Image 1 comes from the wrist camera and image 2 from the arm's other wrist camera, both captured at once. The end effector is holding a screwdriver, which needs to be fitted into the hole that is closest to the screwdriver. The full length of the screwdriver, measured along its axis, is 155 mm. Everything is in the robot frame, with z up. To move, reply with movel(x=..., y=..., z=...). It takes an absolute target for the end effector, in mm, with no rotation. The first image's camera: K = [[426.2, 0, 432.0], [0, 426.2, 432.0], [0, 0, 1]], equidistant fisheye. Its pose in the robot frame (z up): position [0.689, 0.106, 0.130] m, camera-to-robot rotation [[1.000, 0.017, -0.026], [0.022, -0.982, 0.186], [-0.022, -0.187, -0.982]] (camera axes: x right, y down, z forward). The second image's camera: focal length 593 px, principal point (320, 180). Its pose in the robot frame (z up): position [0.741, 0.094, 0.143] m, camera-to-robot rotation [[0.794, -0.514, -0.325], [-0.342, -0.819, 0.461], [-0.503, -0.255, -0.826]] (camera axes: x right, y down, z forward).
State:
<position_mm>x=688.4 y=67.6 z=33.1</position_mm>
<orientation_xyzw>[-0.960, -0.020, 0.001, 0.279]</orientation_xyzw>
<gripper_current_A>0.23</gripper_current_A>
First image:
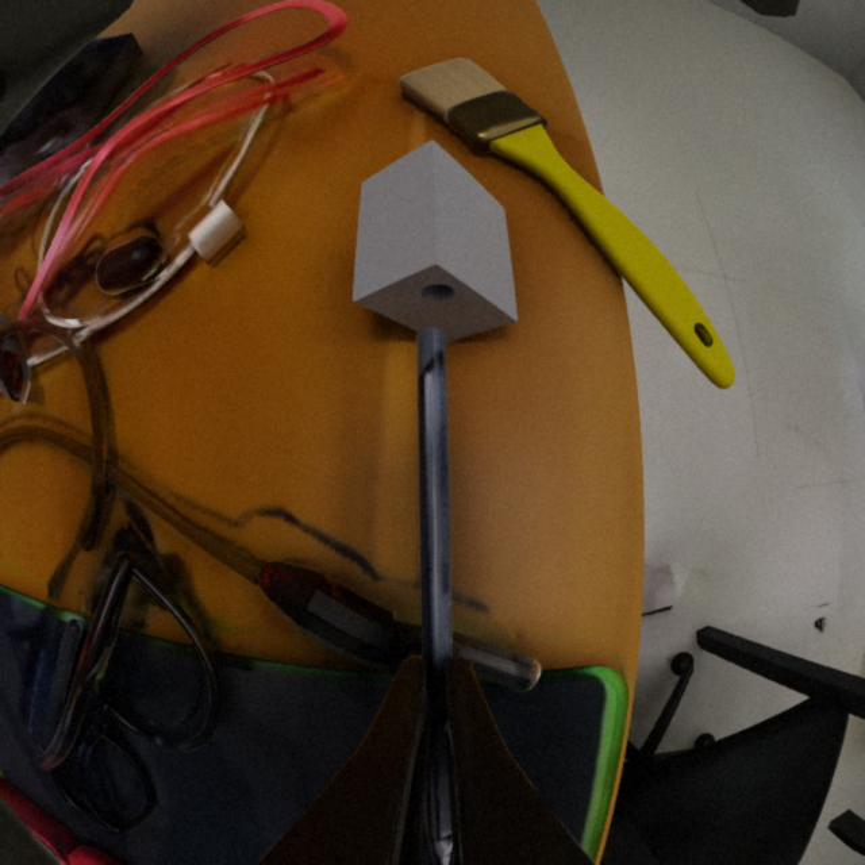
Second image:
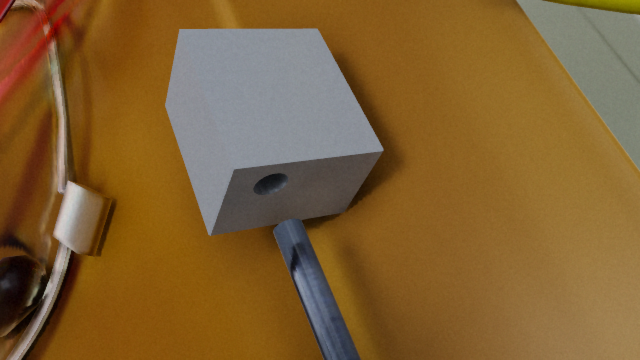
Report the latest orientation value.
[-0.960, -0.020, 0.001, 0.279]
